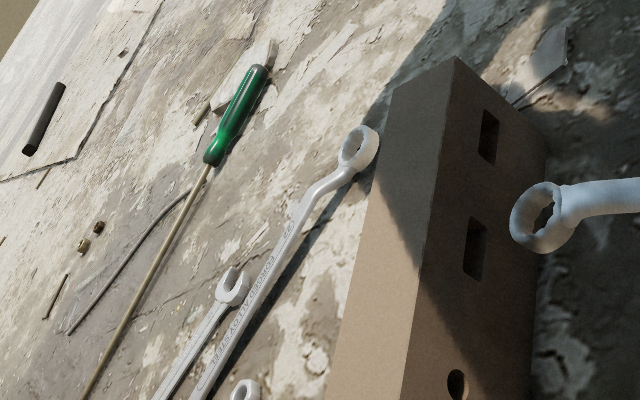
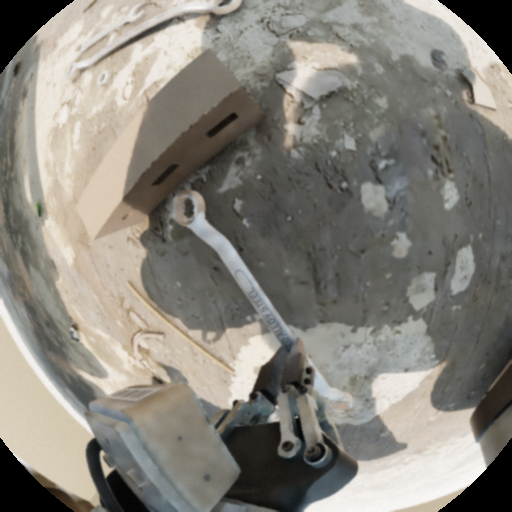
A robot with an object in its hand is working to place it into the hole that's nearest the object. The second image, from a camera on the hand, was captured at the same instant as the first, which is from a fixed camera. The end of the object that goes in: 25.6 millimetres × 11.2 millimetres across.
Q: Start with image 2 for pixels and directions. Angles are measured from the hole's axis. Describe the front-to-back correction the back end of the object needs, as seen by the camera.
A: Leaning away from the camera
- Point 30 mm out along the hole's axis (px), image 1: (538, 230)
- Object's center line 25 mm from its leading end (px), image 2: (196, 220)
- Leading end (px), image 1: (517, 229)
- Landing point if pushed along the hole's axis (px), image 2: (166, 173)
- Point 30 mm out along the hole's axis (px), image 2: (184, 205)
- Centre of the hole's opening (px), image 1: (475, 248)
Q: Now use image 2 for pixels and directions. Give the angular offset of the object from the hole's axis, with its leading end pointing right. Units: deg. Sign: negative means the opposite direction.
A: 0
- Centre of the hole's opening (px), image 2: (165, 175)
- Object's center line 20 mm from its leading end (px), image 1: (559, 210)
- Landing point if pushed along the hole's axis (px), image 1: (474, 242)
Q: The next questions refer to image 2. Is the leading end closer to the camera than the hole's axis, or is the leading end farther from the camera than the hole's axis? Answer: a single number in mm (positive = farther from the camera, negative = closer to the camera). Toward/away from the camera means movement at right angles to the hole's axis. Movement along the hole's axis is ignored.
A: -1.9
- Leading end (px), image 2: (179, 194)
